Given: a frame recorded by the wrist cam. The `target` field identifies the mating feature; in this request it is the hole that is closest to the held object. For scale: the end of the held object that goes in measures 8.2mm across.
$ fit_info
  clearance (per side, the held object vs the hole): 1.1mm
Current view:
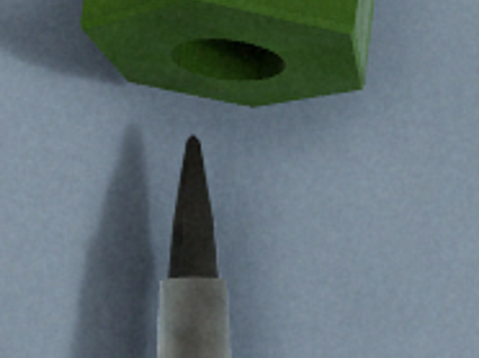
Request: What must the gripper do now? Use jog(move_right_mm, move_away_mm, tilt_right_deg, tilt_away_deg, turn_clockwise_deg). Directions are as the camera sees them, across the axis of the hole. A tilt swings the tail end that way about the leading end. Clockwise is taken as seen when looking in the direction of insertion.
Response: jog(2.5, -20.3, -7, 1, 0)
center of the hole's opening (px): (227, 61)
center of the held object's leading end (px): (192, 132)
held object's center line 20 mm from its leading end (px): (193, 310)
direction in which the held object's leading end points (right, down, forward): [0.00, -1.00, 0.08]
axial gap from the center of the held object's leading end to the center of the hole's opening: 1.4 mm
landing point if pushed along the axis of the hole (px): (194, 120)
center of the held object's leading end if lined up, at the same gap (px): (225, 76)
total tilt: 7°
